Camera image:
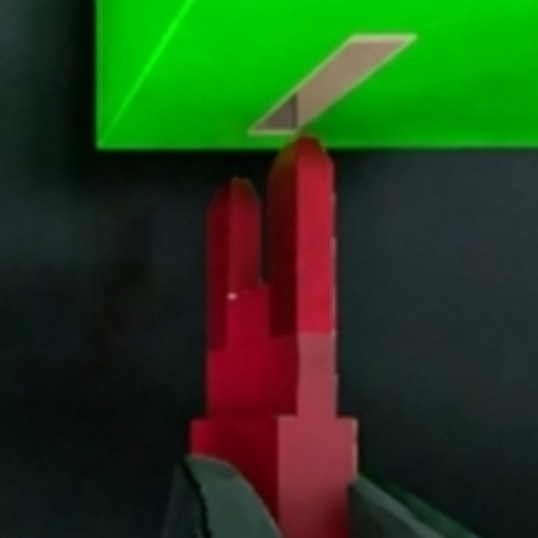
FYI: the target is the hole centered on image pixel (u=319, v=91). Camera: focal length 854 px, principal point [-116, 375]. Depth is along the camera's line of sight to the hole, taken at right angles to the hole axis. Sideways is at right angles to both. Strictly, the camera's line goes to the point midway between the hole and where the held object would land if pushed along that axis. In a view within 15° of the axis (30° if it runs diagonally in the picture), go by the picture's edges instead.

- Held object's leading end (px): [263, 163]
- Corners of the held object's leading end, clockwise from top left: [213, 188], [297, 132], [324, 133], [235, 189]
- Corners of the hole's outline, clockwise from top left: [252, 129], [350, 41], [407, 41], [296, 129]
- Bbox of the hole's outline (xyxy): [252, 41, 407, 129]
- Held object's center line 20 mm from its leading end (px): [264, 304]
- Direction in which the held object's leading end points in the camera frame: [0.02, -1.00, 0.07]
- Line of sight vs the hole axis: 70°
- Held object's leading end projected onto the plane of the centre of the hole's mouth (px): [263, 142]
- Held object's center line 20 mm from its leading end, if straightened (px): [265, 304]
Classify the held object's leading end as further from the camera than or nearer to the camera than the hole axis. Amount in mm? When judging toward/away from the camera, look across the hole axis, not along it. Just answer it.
17.2 mm further
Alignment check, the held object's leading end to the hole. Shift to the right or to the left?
Right
